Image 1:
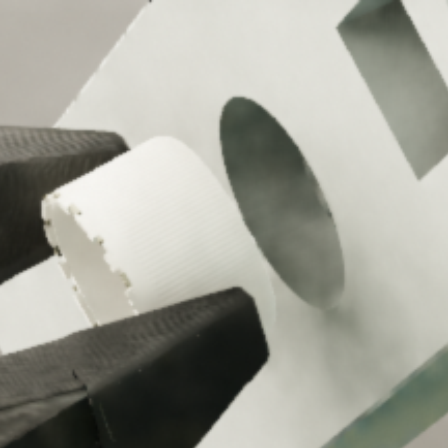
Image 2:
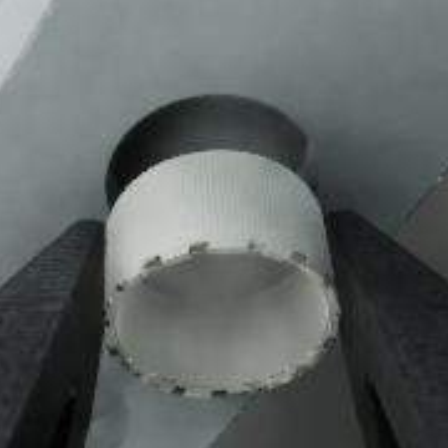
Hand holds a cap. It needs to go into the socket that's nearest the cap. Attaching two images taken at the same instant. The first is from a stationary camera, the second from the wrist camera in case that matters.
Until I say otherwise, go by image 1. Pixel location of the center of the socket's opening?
(281, 203)

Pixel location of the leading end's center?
(219, 230)

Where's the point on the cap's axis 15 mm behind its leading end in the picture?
(122, 285)

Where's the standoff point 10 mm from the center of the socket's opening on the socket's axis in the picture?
(216, 234)

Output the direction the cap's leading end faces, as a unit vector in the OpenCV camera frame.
[0.84, -0.49, 0.22]

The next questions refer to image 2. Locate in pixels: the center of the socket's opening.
(212, 185)

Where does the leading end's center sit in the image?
(214, 226)

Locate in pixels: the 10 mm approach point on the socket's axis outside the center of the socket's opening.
(217, 228)

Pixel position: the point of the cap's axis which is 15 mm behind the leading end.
(221, 308)

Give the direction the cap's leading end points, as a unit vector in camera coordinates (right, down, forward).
[-0.04, -0.66, 0.75]

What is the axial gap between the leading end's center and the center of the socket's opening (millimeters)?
9.3 mm

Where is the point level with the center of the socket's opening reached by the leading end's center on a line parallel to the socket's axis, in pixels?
(209, 186)

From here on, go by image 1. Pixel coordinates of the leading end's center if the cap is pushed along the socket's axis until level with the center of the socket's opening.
(279, 202)

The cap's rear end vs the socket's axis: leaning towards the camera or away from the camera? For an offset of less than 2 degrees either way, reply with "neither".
away

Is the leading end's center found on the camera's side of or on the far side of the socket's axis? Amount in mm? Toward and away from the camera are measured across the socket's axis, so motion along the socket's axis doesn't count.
far side, 0.4 mm

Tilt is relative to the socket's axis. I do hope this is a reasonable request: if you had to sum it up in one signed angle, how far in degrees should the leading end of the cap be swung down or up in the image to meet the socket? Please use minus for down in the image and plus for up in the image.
-4°

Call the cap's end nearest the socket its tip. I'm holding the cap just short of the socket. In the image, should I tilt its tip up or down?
Down

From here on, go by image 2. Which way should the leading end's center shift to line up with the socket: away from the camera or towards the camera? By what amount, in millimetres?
towards, 0.1 mm
